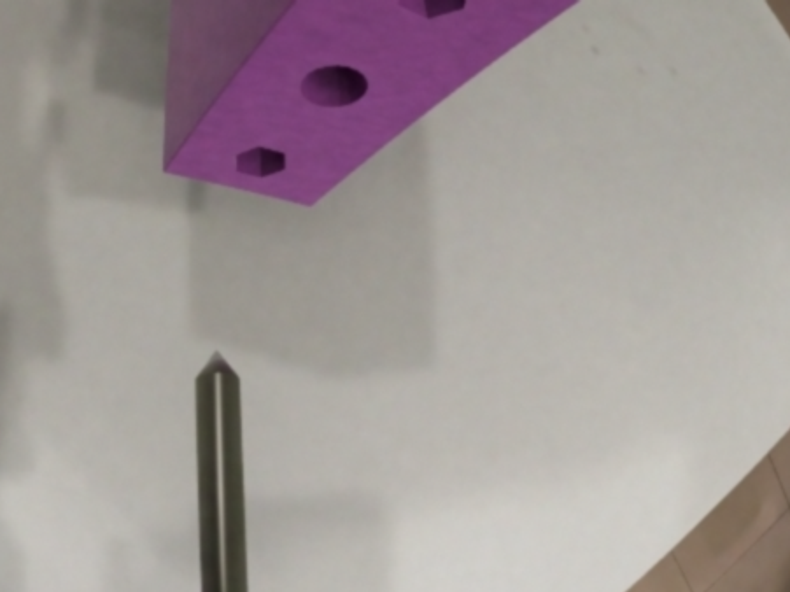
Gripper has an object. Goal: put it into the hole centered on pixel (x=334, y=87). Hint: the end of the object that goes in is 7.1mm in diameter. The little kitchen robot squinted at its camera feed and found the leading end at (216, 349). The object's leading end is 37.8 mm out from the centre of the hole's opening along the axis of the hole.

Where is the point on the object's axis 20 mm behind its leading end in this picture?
(223, 550)
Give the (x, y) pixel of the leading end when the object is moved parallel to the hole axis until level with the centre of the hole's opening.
(214, 65)
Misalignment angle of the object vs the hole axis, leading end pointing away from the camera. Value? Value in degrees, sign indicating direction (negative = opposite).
-0.3
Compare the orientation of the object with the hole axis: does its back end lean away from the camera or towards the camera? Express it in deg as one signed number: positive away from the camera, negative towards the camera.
0.3
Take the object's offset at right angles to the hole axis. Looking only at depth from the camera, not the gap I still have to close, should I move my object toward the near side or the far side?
Toward the far side.
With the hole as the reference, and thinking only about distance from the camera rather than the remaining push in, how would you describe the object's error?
Closer to the camera than the target
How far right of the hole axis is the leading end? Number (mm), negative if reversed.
-15
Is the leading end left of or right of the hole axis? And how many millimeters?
left, 15 mm
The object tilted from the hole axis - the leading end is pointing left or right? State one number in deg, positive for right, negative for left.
-0.6
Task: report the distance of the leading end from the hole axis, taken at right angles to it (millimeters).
16 mm
